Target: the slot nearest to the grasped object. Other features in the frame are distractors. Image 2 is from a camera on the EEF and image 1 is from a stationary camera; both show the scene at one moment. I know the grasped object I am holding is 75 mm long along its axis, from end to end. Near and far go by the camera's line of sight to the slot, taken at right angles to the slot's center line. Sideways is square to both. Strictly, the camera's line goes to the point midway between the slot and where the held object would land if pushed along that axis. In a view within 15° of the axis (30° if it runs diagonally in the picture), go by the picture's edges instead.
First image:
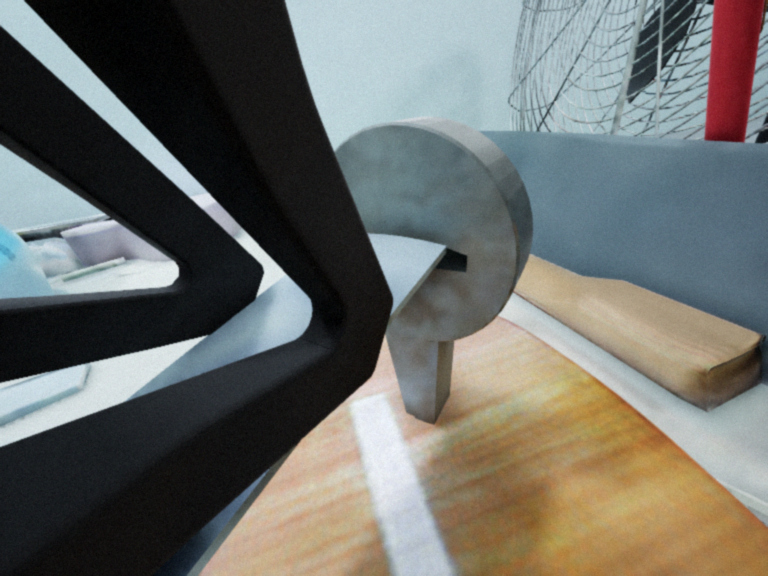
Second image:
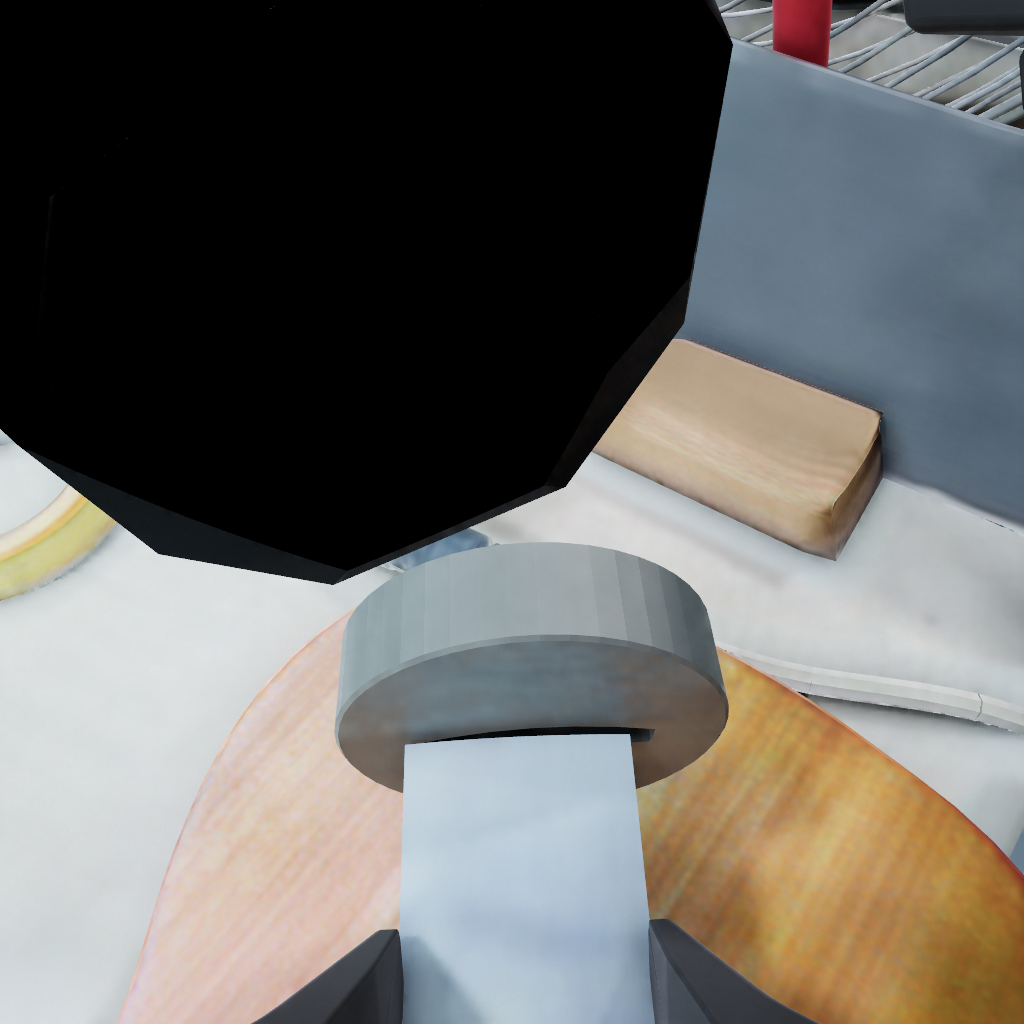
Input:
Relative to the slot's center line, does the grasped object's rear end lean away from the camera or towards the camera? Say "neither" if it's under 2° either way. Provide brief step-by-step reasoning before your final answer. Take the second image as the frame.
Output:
If it were straight, the grasped object would be seen about 66° from end-on
It's seen about 75° from end-on
Its rear end leans 75 - 66 = 9° away from the camera, so its leading end points towards the camera
So: away
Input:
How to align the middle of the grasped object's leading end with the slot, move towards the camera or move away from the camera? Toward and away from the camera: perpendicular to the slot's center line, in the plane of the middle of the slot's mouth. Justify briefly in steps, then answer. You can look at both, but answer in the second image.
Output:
The second image: leading end at (517, 739), slot at (532, 738)
The first image: leading end at (386, 240), slot at (398, 250)
Let g be the gap along the axis, d the offset away from the second image's camera, and s the offset to the right in the second image
s ≈ -2.4 mm
In the second image it looks 0.0 mm out along the axis: 0.91 g + 0.41 d = 0.0
In the first image it looks -4.0 mm across the axis (down is positive): 0.8 d + 0.61 s = -4.0
Solving: g = 1.4 mm, d = -3.2 mm
So: away
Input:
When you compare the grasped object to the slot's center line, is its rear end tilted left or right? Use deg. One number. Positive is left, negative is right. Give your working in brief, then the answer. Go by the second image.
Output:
Leading end at (517, 739)
30 mm back along its center line: (525, 960)
If it were straight, that would be at (528, 955)
The difference has a component of 4.0 px left
At about 7.49 px/mm, that's 4.0 / 7.49 = 0.5 mm
Its rear end leans asin(0.5 / 30) = 1° that way, so its leading end points right
So: 1
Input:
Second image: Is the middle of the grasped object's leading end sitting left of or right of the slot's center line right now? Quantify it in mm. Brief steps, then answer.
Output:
Leading end at (517, 739), slot at (532, 738)
Gap along the axis ≈ 1.5 mm
Pushed straight in, it lands at (516, 730)
Its miss has a component of 15.4 px left
Scale that way ≈ 6.43 px/mm
Offset = 15.4 / 6.43 = 2.4 mm
So: 2.4 mm left
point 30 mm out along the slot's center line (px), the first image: (323, 307)
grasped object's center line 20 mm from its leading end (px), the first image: (340, 284)
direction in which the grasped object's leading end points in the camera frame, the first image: [0.52, -0.59, 0.61]
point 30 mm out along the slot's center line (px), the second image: (546, 947)
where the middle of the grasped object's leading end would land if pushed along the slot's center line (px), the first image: (389, 238)
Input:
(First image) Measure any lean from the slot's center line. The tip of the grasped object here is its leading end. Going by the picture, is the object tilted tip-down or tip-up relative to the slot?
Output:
tip-up
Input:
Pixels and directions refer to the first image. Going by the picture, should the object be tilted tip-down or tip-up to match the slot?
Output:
tip-down
